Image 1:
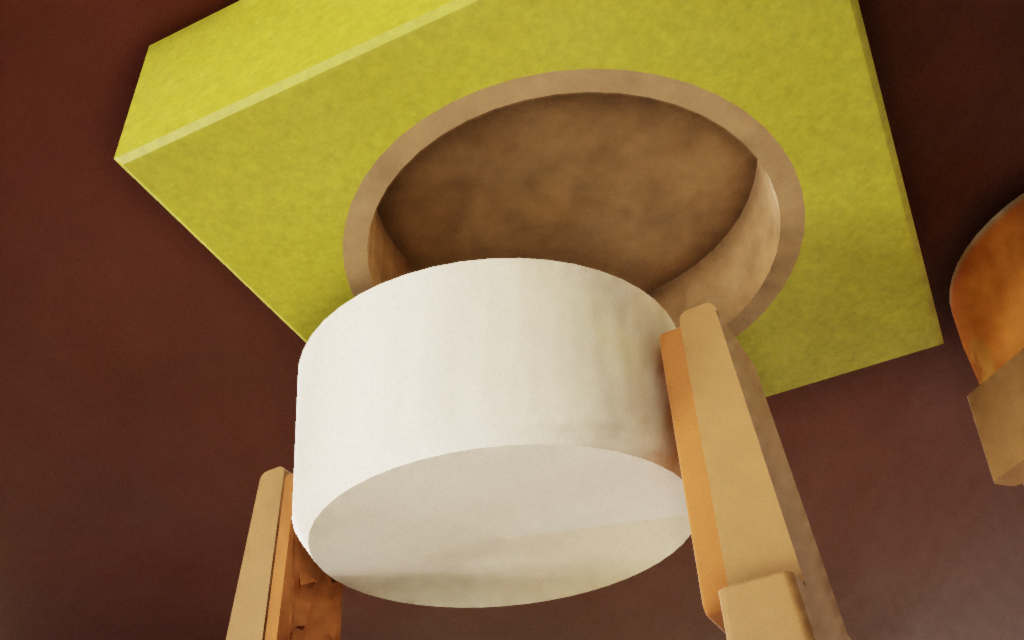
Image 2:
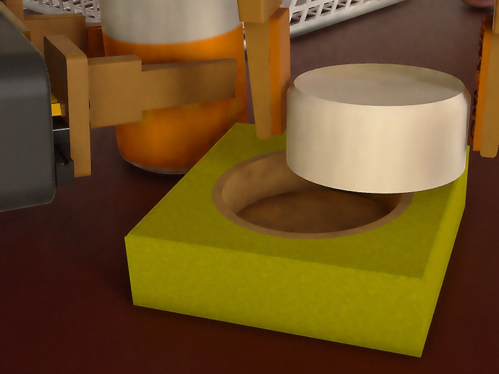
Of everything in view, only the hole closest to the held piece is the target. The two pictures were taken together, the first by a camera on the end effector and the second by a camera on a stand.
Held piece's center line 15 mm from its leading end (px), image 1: [500, 477]
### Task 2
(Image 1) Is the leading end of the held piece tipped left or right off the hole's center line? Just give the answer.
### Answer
Left
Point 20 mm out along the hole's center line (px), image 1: [588, 384]
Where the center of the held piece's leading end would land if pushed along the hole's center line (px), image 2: [374, 182]
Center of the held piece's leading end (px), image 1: [491, 377]
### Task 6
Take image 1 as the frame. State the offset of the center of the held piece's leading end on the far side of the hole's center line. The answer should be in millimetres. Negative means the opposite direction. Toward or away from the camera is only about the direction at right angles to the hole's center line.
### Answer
+14.2
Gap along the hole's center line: 7.0 mm
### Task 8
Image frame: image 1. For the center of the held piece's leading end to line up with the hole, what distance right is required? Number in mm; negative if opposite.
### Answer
+12.1
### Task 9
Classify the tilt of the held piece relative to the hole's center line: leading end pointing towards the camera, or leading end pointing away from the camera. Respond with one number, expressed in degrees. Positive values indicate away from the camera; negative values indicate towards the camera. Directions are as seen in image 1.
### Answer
-5
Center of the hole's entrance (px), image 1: [573, 259]
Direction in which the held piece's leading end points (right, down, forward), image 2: [0.01, 0.93, 0.37]
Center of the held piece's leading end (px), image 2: [374, 160]
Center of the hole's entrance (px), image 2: [311, 188]
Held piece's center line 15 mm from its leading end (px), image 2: [376, 111]
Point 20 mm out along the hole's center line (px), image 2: [310, 125]
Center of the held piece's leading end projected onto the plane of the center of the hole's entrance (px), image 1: [489, 337]
